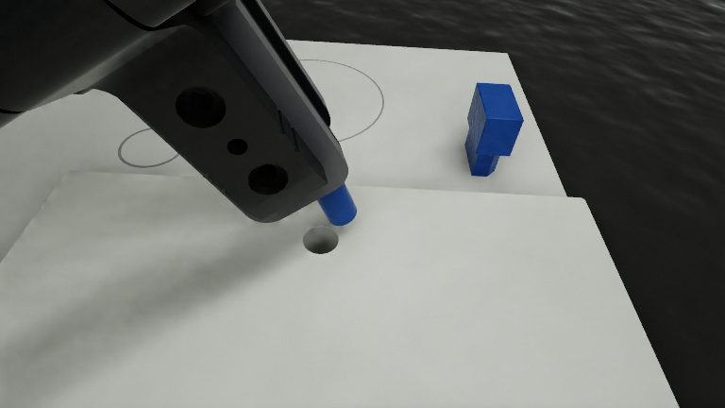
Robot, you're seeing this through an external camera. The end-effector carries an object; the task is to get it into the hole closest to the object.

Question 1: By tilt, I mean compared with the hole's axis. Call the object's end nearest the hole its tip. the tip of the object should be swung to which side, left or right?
left
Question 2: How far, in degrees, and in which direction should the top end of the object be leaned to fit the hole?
19° to the right
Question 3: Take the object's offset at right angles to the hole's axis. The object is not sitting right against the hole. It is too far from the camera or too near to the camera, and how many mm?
Too far from the camera, by 3.8 mm.
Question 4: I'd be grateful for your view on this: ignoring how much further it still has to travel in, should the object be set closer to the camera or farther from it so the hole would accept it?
closer
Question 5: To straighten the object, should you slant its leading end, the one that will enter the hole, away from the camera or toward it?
toward
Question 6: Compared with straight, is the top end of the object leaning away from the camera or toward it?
Toward
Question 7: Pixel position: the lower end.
[342, 214]
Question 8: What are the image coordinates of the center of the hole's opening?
[320, 239]
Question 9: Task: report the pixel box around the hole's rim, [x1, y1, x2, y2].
[303, 225, 338, 253]
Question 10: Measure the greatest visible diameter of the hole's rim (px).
35 px
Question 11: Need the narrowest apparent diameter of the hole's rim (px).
27 px
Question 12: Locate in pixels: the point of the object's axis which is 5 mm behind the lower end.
[336, 202]
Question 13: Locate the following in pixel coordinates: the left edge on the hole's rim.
[303, 239]
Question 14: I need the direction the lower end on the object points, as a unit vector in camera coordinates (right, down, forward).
[0.27, 0.58, 0.76]
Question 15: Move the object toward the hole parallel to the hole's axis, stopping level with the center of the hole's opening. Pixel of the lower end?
[342, 227]
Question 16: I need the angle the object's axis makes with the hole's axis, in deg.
20°
